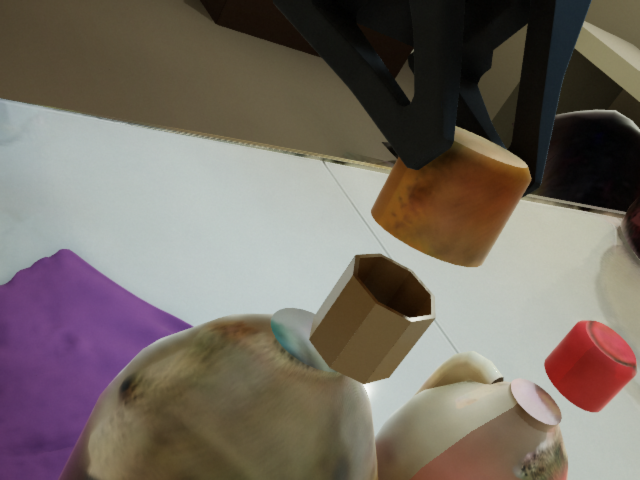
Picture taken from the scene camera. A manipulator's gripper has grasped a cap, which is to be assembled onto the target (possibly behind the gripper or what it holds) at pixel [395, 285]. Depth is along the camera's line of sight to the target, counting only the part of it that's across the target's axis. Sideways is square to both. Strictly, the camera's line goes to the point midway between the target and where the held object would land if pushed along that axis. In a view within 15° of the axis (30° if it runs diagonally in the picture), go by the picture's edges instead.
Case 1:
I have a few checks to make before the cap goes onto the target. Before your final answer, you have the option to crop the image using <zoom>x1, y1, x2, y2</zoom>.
<zoom>260, 70, 570, 380</zoom>
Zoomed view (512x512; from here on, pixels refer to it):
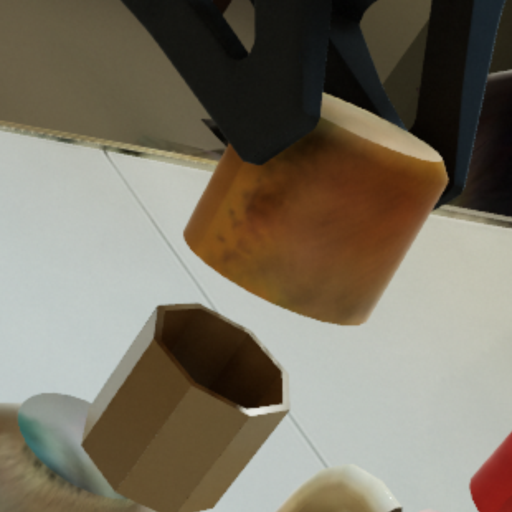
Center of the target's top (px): (223, 356)
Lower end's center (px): (276, 272)
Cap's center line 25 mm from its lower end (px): (342, 138)
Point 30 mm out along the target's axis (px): (320, 222)
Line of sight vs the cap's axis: 74°
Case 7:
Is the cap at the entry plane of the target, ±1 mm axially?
No
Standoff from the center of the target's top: 16.9 mm
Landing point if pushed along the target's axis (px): (223, 345)
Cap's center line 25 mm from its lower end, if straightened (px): (361, 154)
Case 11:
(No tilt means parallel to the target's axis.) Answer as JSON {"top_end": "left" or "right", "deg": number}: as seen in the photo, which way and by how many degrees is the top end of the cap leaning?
{"top_end": "left", "deg": 9}
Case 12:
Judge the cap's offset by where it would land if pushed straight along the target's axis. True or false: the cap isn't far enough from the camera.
False
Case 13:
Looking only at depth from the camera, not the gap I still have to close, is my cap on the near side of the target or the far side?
It's on the far side.
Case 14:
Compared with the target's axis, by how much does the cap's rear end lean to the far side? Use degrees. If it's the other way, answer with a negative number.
8
